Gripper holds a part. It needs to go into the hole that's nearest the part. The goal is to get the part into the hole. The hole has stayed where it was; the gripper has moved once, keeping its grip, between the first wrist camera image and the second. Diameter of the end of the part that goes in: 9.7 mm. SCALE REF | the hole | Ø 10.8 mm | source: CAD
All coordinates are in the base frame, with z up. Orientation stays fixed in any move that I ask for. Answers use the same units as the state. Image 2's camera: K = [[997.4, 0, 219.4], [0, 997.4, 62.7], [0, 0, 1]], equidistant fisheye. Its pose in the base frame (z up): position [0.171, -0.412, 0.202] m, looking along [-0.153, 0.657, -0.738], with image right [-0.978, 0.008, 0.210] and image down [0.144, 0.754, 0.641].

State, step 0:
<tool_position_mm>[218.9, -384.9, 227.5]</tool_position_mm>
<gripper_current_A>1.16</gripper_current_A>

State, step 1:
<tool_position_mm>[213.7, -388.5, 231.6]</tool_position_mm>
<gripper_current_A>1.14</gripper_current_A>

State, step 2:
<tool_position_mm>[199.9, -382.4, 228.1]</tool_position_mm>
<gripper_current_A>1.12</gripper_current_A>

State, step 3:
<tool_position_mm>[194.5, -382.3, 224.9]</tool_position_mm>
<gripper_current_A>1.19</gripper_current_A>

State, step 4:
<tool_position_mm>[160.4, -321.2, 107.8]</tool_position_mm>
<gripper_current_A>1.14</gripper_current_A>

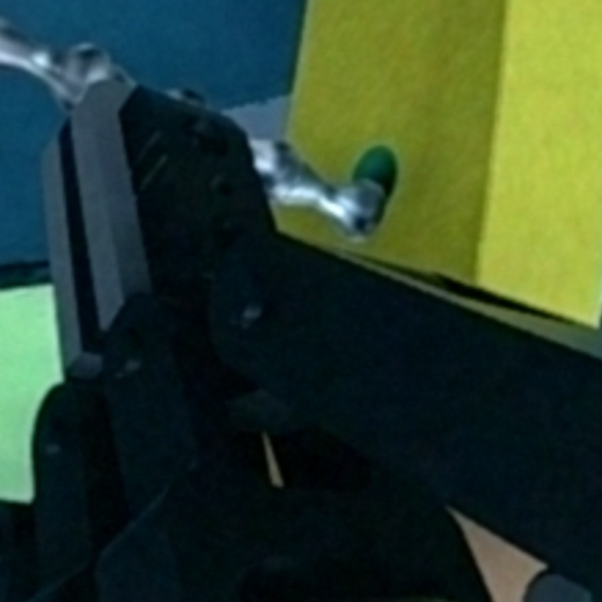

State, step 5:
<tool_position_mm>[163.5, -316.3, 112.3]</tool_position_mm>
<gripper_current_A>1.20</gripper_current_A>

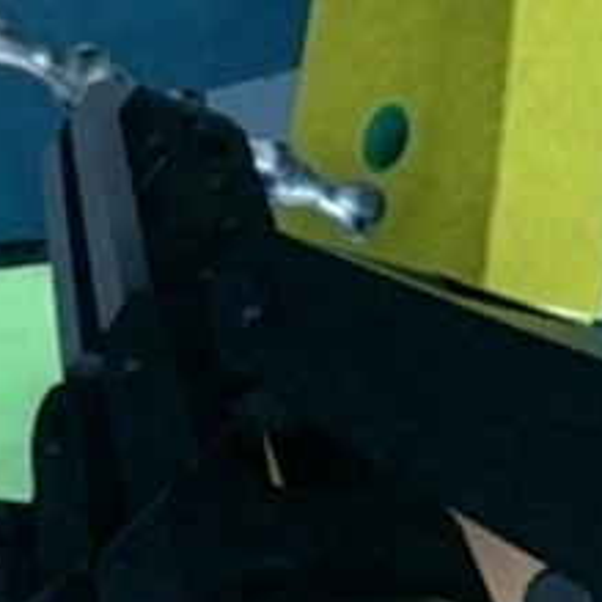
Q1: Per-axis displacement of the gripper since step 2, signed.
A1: [-36.4, 66.1, -115.8]
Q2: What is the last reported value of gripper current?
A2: 1.20 A
